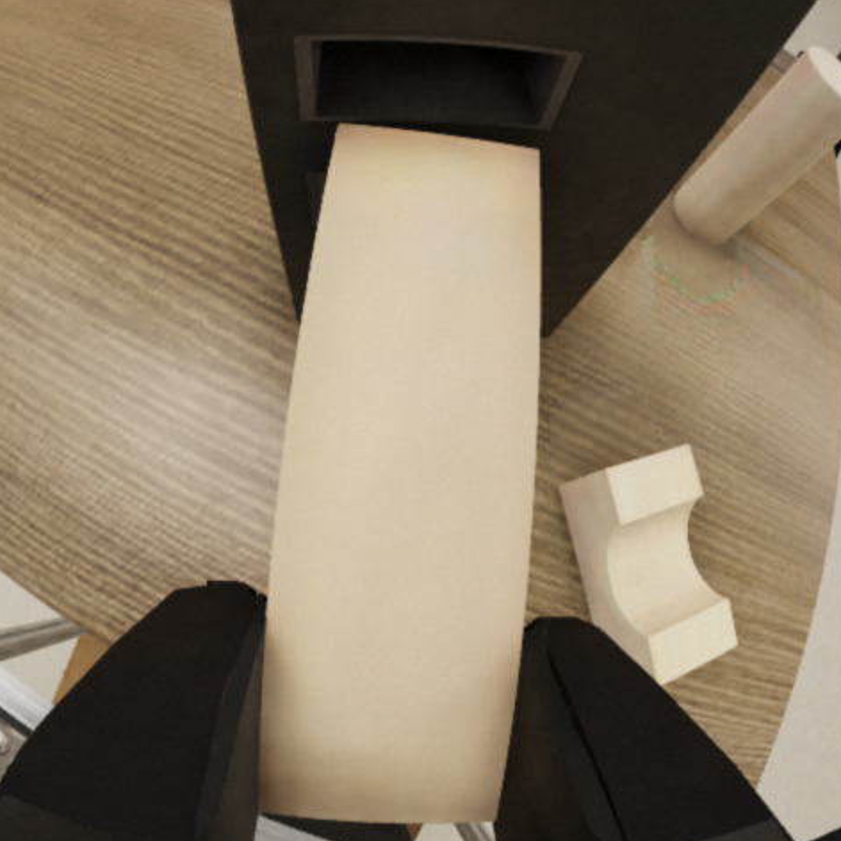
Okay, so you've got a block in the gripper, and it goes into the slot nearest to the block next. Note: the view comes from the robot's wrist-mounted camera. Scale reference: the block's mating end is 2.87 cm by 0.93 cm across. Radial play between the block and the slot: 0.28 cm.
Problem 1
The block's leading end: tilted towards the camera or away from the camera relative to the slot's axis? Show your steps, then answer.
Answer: If it were straight, the block would be seen about 49° from end-on
It's seen about 56° from end-on
Its rear end leans 56 - 49 = 7° away from the camera, so its leading end points towards the camera
=> Towards
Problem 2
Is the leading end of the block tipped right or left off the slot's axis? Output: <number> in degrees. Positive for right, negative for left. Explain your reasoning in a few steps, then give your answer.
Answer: Leading end at [439, 136]
50 mm back along its center line: [403, 502]
If it were straight, that would be at [470, 503]
The difference has a component of 69.8 px left
At about 8.76 px/mm, that's 69.8 / 8.76 = 8.0 mm
Its rear end leans asin(8.0 / 50) = 9° that way, so its leading end points right
=> 9
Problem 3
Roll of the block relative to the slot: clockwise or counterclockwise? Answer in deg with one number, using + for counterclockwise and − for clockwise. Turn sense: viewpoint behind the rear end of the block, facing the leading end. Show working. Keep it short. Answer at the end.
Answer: Across its leading end, its midline runs from [339, 124] to [536, 153]
Matched to the slot, that would run from [339, 124] to [536, 152]
So it's rolled about 1° clockwise
=> -1
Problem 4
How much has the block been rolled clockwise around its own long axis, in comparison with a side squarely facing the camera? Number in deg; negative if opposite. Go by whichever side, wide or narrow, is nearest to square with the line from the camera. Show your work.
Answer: Across its leading end, its midline runs from [339, 124] to [536, 153]
Square to the camera, that would run from [339, 129] to [538, 148]
So it's rolled about 5° clockwise
=> 5
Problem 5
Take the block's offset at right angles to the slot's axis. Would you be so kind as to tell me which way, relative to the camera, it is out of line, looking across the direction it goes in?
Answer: Away from the camera
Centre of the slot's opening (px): [436, 82]
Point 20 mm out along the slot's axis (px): [448, 195]
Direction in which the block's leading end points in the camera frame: [0.09, -0.97, 0.21]
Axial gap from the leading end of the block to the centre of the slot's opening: 5.1 mm
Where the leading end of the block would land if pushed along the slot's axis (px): [436, 111]
